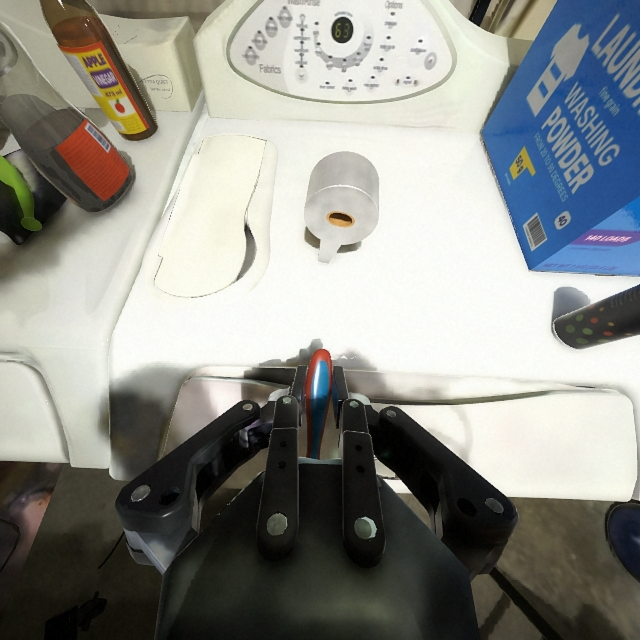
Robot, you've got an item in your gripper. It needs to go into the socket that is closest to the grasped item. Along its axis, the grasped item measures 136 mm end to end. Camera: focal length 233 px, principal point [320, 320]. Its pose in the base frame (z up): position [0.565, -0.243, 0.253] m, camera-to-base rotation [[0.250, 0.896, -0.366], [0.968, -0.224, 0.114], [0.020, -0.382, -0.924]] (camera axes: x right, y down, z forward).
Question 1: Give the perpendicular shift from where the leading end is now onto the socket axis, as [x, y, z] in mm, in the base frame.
[1.5, 4.1, -11.5]

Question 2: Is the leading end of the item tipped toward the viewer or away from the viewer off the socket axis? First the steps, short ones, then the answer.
If it were straight, the item would be seen about 74° from end-on
It's seen about 91° from end-on
Its tail end leans 91 - 74 = 17° away from the viewer, so its leading end points toward the viewer
So: toward

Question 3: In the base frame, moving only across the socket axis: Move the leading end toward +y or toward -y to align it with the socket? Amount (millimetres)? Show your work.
Move to the right ≈ 4.2 mm, along [0.35, 0.94, 0.02]
Move away from the viewer ≈ 11.6 mm, along [0.01, 0.01, -1.00]
y: 4.2 × 0.94 + 11.6 × 0.01 = 4.1 mm
So: +y, 4.1 mm

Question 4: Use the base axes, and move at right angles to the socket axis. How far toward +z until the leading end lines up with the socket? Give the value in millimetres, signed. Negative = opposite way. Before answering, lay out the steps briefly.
Move to the right ≈ 4.2 mm, along [0.35, 0.94, 0.02]
Move away from the viewer ≈ 11.6 mm, along [0.01, 0.01, -1.00]
z: 4.2 × 0.02 + 11.6 × -1.0 = -11.5 mm
So: -11.5

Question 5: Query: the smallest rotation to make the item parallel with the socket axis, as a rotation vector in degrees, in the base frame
[-6, -16, 0]

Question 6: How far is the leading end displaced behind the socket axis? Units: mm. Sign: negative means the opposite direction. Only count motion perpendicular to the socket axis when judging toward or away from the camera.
-11.6

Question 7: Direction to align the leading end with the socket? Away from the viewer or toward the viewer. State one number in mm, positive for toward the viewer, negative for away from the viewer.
-11.6

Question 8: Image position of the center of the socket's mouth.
[340, 219]

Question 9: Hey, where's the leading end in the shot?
[322, 348]

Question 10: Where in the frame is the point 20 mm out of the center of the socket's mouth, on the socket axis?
[339, 235]

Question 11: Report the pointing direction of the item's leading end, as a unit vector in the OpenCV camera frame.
[0.10, -0.99, 0.09]

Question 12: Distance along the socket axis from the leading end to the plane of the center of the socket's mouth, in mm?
137.7 mm

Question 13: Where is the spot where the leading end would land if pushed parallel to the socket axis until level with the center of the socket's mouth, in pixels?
[337, 209]
